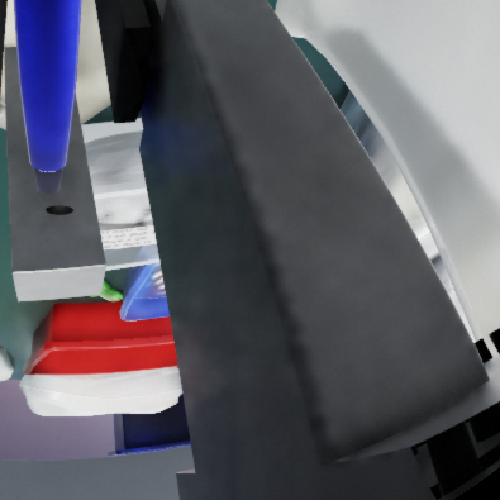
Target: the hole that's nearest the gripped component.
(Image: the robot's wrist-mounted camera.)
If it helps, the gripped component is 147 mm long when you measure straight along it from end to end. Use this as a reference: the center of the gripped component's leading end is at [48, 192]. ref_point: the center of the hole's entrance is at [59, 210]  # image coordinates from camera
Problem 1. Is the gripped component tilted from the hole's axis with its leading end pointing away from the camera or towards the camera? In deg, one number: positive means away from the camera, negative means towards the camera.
7.3
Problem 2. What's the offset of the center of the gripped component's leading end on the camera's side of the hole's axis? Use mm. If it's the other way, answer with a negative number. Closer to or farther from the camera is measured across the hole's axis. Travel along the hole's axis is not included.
-1
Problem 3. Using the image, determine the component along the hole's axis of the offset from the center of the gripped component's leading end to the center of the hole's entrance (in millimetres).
11
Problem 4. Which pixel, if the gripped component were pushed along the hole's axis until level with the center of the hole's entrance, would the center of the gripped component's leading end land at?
[48, 208]
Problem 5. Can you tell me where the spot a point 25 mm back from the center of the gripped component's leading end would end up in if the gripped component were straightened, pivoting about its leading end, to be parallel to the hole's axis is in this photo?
[47, 145]
